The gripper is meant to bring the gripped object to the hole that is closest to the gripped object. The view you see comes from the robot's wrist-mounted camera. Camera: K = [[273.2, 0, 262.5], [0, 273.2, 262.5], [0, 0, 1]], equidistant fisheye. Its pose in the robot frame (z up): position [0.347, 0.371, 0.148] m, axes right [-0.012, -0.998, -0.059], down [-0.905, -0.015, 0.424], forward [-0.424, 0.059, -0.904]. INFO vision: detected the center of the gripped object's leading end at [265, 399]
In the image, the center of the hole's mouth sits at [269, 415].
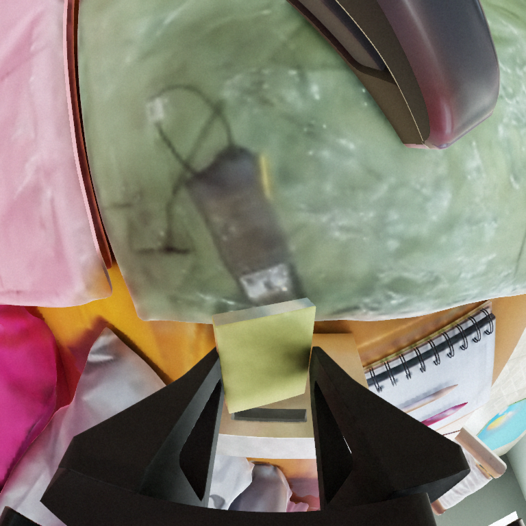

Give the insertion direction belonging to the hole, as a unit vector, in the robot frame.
[-1.00, 0.00, 0.00]
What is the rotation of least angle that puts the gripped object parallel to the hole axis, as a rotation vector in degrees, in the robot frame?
[0, -1, 0]
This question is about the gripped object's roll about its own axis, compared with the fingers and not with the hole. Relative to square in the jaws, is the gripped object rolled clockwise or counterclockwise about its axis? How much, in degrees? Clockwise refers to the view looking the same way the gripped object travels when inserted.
Counterclockwise, 21 deg
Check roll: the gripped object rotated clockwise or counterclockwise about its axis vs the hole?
Counterclockwise
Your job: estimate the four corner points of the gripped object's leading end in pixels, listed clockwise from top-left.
[225, 402], [298, 383], [305, 394], [229, 414]
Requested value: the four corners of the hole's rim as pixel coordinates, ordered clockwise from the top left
[232, 406], [306, 408], [307, 422], [230, 419]
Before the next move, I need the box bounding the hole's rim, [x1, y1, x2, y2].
[230, 406, 307, 422]
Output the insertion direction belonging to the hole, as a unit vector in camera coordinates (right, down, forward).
[0.01, 0.91, 0.42]
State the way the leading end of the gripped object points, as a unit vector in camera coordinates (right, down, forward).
[0.00, 0.92, 0.40]
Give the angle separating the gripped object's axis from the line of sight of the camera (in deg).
38 deg
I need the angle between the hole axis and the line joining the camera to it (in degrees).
33 deg
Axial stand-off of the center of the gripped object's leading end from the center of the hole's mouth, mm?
15.7 mm
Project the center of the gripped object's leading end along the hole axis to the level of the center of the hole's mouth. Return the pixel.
[265, 416]
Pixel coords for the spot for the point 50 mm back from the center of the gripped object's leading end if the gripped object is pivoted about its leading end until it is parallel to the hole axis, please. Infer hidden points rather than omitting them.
[265, 314]
